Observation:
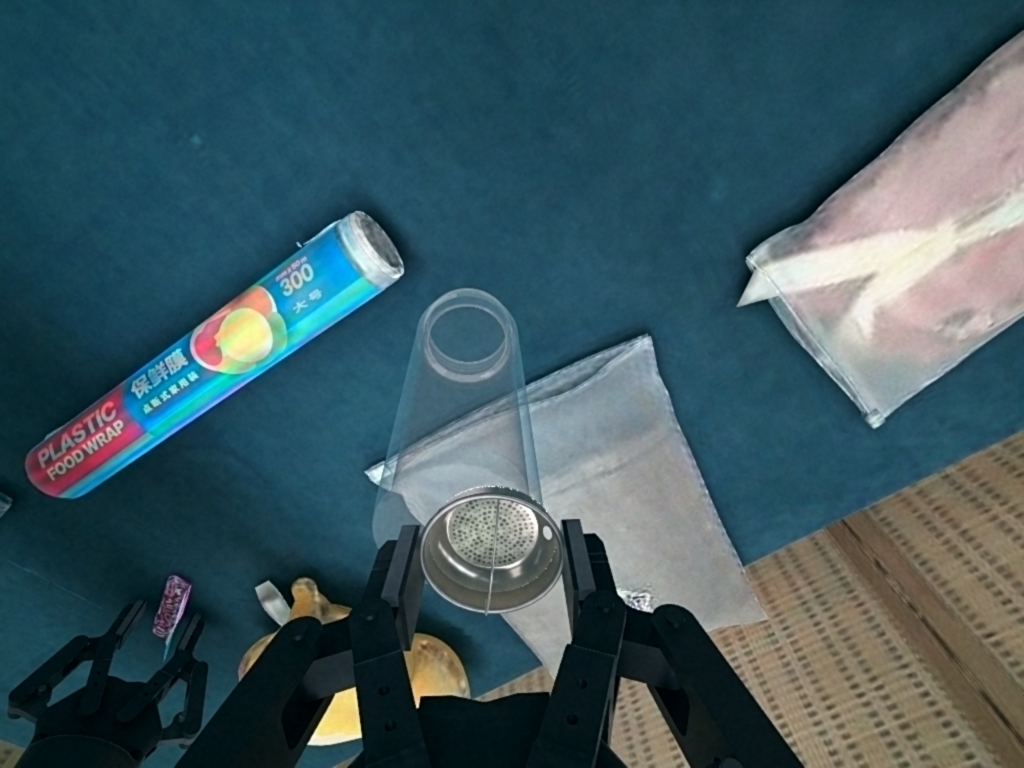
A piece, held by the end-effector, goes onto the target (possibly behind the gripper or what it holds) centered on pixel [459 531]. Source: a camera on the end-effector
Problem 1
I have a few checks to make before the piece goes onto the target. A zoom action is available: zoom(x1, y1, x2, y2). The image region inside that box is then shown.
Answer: zoom(230, 200, 710, 680)
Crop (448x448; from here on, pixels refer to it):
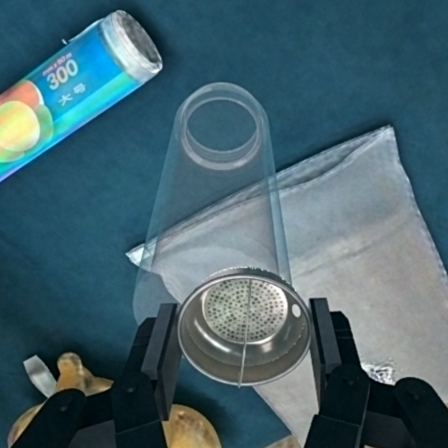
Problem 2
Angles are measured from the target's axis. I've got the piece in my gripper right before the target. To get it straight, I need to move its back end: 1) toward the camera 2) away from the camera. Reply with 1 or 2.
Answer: 2
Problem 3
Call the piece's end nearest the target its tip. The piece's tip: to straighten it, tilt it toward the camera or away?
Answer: Toward, by 9°.
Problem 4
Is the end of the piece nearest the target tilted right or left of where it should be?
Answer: right
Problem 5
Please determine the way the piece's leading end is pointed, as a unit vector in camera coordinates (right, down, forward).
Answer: [0.00, -0.37, 0.93]
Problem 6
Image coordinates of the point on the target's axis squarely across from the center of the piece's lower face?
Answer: [213, 317]
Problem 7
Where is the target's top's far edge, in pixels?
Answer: [214, 363]
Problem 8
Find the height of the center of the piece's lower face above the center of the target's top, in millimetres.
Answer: 4.7 mm
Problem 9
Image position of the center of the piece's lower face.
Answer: [245, 308]
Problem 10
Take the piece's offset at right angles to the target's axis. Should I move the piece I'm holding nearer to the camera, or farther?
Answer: I should move it farther.
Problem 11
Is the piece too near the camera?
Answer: Yes
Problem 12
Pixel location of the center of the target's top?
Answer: [214, 309]
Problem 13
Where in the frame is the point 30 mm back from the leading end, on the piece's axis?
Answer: [242, 362]
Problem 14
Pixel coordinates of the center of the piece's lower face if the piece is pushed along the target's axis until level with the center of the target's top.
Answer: [245, 299]
